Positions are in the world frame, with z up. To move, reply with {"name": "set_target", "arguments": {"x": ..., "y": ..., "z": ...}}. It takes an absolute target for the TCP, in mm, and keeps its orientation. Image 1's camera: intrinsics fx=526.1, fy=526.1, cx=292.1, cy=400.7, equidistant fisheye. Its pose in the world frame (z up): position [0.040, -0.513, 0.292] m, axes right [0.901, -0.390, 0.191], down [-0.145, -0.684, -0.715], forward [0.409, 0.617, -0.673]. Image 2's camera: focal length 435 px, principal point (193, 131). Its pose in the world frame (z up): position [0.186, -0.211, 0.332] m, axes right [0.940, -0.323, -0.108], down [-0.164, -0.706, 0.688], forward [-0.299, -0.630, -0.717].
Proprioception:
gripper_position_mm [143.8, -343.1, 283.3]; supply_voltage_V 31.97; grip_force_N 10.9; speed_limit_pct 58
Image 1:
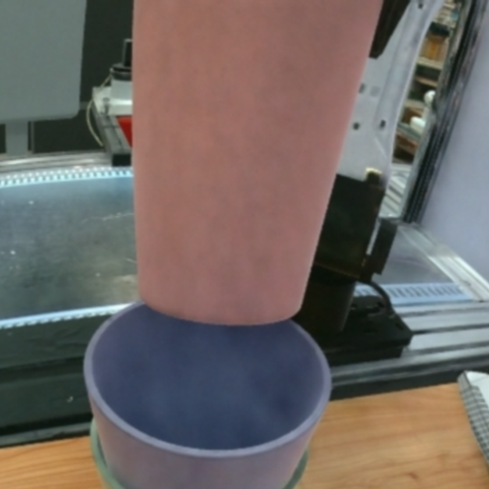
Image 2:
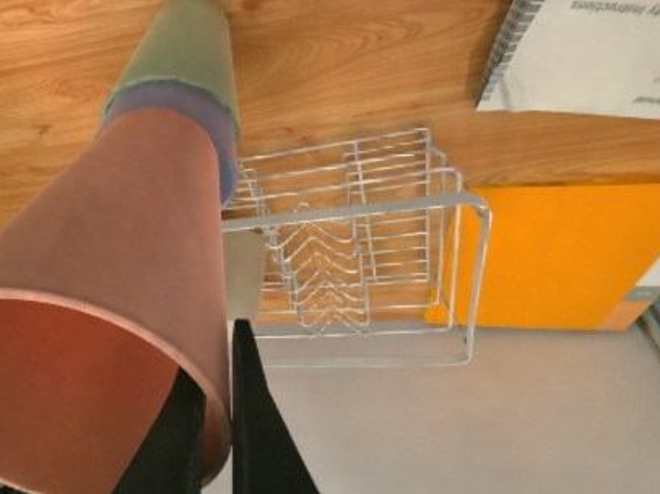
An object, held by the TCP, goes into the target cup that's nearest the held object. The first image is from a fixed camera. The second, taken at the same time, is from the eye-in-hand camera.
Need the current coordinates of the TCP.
[143.8, -343.1, 283.3]

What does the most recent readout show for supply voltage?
31.97 V
